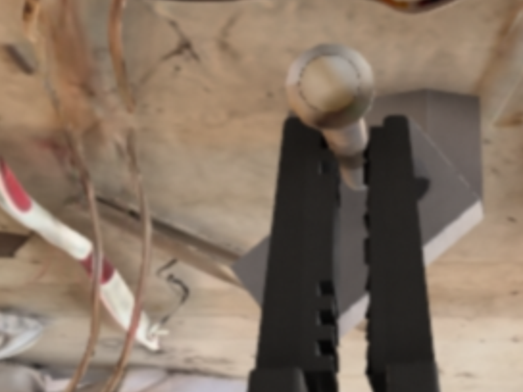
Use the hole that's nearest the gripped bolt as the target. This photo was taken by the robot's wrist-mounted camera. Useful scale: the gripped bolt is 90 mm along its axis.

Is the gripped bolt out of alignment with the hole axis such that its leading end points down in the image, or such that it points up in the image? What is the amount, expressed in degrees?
1° up
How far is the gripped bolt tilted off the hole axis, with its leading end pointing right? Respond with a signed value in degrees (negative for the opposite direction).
-6
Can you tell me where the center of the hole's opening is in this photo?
[404, 179]
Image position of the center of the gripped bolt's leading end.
[359, 176]
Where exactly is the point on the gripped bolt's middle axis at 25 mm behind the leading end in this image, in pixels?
[354, 161]
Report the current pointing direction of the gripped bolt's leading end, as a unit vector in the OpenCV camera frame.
[-0.10, 0.16, 0.98]
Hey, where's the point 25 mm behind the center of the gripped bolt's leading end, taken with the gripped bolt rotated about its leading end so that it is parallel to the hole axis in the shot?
[338, 157]
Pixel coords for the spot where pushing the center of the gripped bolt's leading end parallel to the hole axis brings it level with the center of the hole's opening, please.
[364, 181]
